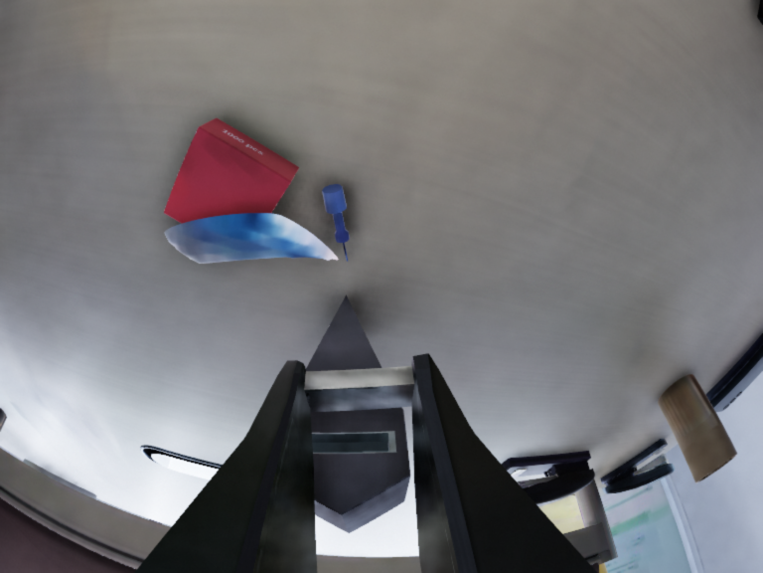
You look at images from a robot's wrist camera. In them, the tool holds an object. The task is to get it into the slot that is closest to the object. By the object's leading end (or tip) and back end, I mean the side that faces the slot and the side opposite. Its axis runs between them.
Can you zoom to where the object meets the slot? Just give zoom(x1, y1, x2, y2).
zoom(260, 290, 500, 530)
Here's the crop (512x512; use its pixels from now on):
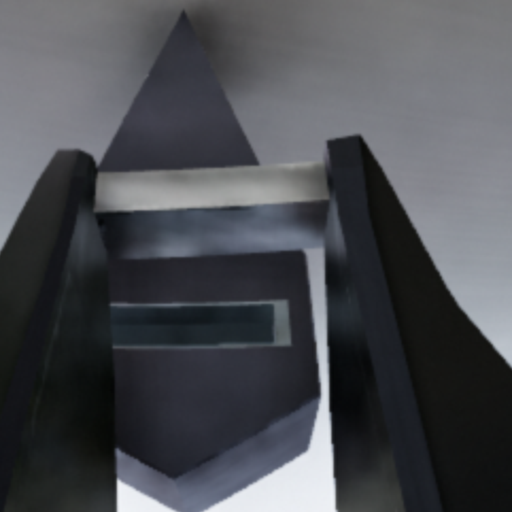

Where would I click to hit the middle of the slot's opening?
(174, 325)

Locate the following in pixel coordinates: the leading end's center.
(220, 236)

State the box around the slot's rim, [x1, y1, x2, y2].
[73, 303, 276, 344]

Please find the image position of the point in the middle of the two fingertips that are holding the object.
(219, 218)

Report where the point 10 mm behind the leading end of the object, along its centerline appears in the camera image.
(217, 192)

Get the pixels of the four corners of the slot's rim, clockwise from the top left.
(77, 305), (273, 303), (276, 343), (73, 344)

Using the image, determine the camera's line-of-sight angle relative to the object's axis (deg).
33 deg

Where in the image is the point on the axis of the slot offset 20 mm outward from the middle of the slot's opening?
(161, 260)

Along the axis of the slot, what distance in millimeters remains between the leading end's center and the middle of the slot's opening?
21.4 mm

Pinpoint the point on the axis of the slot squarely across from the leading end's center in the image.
(160, 255)

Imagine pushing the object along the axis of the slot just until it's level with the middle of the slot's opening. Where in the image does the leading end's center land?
(224, 308)

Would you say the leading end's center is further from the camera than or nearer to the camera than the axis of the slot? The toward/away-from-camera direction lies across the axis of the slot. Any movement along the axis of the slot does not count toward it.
Further

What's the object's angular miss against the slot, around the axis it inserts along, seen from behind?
2 degrees counterclockwise

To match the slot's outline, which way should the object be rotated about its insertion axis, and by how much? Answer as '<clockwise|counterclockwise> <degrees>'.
clockwise 2

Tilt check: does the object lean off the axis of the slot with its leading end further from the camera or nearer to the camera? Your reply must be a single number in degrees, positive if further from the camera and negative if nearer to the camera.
0

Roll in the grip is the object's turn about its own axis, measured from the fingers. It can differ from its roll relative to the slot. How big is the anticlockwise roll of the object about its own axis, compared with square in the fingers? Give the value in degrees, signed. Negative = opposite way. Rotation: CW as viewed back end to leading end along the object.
3
